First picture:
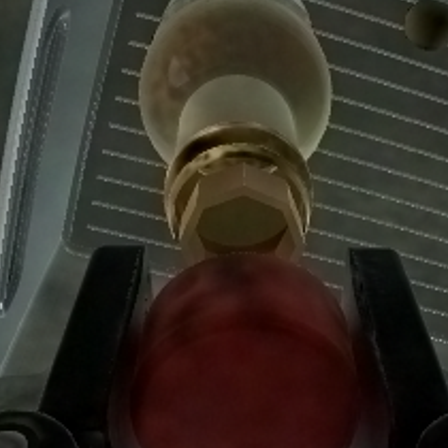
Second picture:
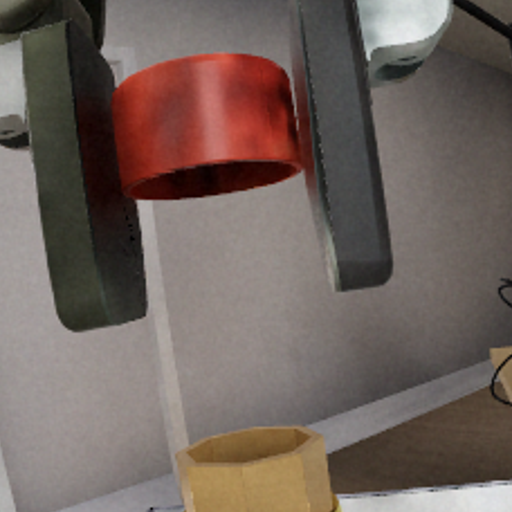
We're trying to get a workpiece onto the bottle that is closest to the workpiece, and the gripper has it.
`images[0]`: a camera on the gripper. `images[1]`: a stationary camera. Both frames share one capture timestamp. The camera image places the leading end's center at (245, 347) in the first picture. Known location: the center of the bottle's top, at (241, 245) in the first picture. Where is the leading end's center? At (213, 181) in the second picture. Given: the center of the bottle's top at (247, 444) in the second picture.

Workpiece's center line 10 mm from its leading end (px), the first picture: (247, 398)
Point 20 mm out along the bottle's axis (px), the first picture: (242, 310)
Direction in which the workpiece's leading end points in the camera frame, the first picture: [-0.06, -0.54, 0.84]
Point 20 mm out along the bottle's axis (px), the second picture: (224, 291)
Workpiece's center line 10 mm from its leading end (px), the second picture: (204, 111)
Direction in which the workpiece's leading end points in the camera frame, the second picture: [0.13, 0.98, 0.15]
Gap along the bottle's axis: 34.8 mm
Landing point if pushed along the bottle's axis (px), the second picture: (250, 437)
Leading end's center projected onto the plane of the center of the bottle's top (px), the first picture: (242, 223)
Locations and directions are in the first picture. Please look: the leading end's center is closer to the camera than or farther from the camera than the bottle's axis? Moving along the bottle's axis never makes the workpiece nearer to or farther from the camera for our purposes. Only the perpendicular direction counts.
Closer
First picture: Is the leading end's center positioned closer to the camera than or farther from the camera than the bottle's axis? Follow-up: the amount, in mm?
Closer, 3.7 mm
